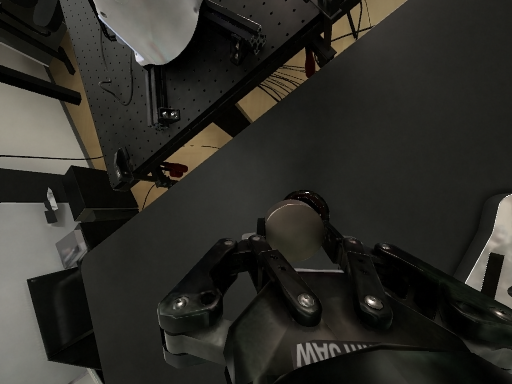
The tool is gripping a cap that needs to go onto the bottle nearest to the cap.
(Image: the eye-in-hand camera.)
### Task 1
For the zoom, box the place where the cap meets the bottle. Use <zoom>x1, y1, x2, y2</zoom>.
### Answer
<zoom>250, 180, 350, 280</zoom>
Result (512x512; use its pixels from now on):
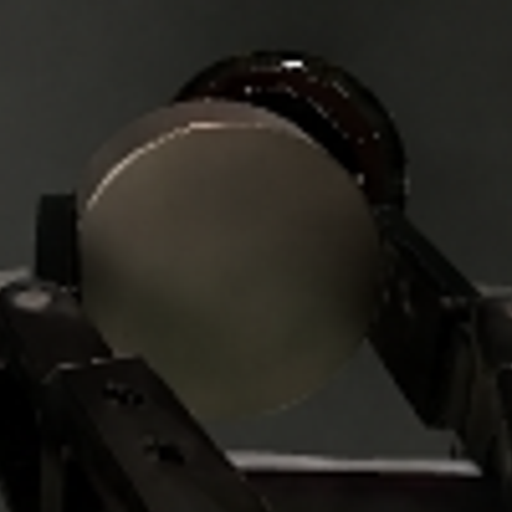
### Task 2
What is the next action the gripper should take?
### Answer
Swing the cap's back end 20° left and 15° up in the image, pivoting on its leading end. Move the cap 6.0 mm right and 9.0 mm up in the image. Then slide it straight on.
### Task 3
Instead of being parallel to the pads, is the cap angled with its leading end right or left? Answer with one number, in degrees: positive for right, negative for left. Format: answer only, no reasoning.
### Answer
0
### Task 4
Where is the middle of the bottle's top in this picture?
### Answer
(257, 181)
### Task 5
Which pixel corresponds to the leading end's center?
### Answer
(206, 237)
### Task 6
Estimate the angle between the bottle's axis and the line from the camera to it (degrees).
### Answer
8°
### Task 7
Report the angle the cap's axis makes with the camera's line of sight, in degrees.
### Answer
24°
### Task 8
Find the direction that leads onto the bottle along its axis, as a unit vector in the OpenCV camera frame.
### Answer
[0.37, 0.07, 0.93]
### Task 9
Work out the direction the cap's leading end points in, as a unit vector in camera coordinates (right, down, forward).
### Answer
[0.02, -0.18, 0.98]
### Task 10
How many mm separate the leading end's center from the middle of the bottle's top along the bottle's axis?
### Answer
Can't tell exactly when looking along the axis: about 27 to 48 mm. A look from the side would help.
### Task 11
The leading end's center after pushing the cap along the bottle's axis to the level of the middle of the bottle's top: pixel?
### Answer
(230, 221)
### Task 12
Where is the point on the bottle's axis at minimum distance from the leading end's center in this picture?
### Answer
(237, 191)
